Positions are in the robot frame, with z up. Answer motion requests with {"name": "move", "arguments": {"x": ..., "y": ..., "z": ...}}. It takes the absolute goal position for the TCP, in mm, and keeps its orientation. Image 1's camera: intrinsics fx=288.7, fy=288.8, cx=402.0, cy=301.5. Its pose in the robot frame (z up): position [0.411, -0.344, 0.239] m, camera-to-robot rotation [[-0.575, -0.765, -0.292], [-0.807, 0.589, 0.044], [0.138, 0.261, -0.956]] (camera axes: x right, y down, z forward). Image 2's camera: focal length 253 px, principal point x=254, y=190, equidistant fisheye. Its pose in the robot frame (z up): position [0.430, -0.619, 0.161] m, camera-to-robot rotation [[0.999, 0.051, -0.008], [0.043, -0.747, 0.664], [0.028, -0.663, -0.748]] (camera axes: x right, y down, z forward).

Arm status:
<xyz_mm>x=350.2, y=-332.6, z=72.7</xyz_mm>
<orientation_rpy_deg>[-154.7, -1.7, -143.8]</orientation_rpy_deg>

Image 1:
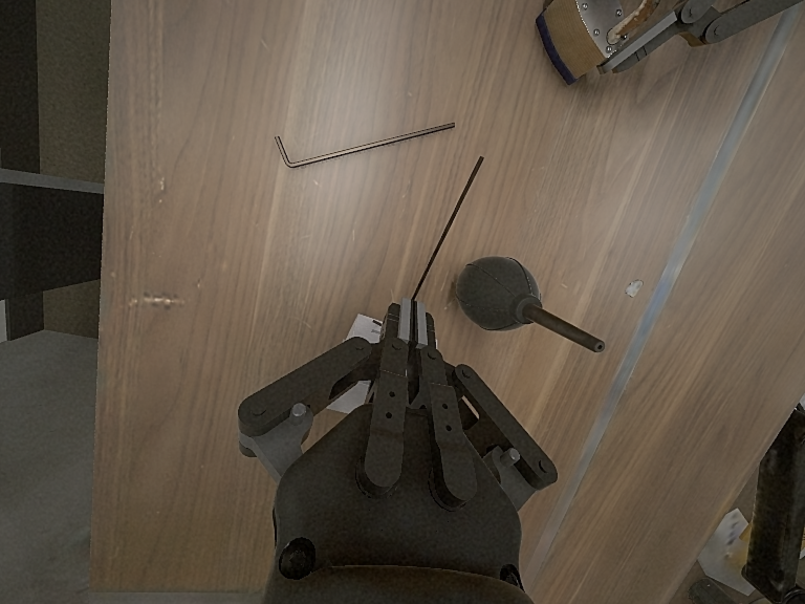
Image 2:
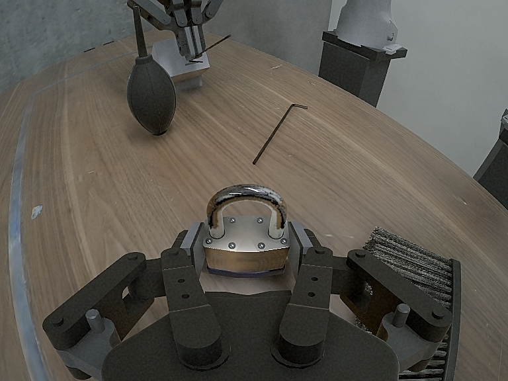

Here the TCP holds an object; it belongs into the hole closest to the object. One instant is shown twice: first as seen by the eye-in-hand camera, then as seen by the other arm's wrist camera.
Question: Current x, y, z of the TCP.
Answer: x=350.2, y=-332.6, z=72.7
